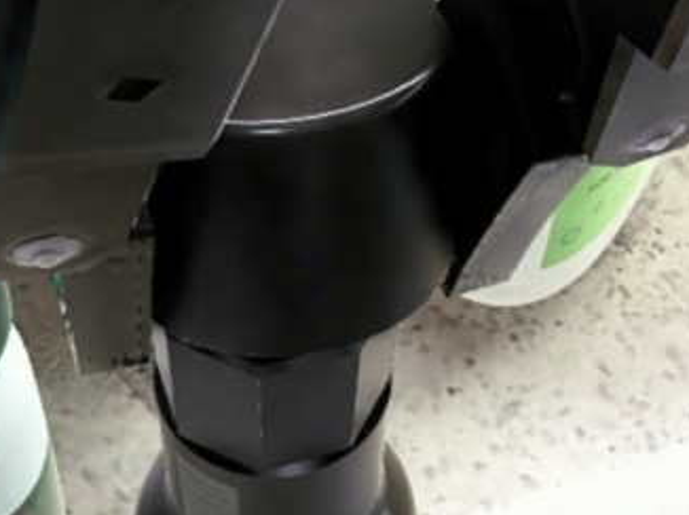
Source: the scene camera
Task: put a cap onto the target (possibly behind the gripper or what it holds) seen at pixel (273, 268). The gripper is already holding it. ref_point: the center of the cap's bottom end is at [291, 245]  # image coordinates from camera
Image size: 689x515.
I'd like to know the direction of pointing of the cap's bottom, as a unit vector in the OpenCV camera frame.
[-0.04, 0.75, 0.66]

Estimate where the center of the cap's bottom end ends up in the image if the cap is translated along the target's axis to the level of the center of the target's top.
[290, 306]

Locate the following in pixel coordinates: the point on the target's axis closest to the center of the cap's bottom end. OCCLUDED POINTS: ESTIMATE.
[273, 206]

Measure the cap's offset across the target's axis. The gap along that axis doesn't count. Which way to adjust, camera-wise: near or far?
Far.

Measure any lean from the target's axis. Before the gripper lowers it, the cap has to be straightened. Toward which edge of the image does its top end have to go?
Right

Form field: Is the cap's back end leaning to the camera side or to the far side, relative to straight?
The back end leans 14° to the far side.

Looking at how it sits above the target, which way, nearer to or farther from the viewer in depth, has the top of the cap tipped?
Away from the viewer

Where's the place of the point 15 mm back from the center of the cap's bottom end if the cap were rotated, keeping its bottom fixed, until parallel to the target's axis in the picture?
[292, 149]

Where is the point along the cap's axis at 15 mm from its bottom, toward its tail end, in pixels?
[282, 122]
